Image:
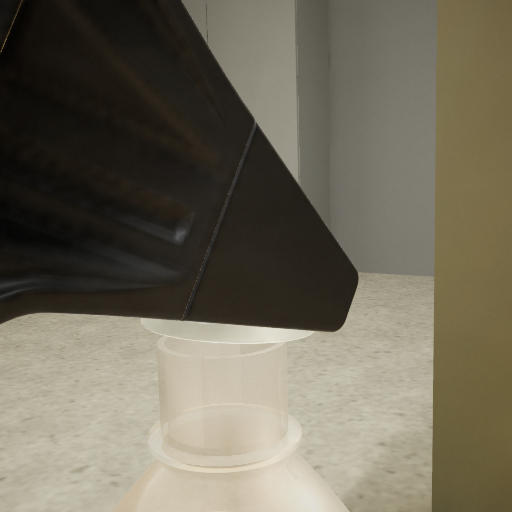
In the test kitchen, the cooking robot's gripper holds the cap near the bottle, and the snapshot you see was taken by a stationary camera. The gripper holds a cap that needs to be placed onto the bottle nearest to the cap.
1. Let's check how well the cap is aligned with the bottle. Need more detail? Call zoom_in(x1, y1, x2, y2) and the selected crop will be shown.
zoom_in(120, 160, 390, 430)
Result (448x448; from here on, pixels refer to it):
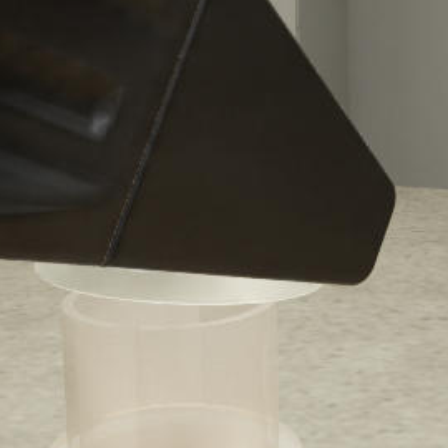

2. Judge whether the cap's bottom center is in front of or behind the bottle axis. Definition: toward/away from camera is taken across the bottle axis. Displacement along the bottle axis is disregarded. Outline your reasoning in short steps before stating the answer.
Bottom at (181, 274), bottle at (169, 297)
Gap along the axis ≈ 3.5 mm
Pushed straight on, it lands at (182, 305)
Its miss has a component of 7.9 px toward the viewer
Scale that way ≈ 2.34 px/mm
Offset = 7.9 / 2.34 = 3.4 mm
Answer: in front

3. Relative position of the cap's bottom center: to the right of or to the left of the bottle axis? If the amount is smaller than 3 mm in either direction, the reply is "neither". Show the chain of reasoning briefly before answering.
Bottom at (181, 274), bottle at (169, 297)
Gap along the axis ≈ 3.5 mm
Pushed straight on, it lands at (182, 305)
Its miss has a component of 12.7 px to the right
Scale that way ≈ 8.78 px/mm
Offset = 12.7 / 8.78 = 1.4 mm
Answer: neither

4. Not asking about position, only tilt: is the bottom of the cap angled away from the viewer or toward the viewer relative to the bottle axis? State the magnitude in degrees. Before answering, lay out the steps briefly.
If it were straight, the cap would be seen about 76° from end-on
It's seen about 79° from end-on
Its back end leans 79 - 76 = 3° away from the viewer, so its bottom points toward the viewer
Answer: 3 deg toward

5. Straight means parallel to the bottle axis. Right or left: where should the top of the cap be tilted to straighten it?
left

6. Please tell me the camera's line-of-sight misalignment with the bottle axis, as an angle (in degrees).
75

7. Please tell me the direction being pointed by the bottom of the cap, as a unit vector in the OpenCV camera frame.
[-0.05, 1.00, 0.07]
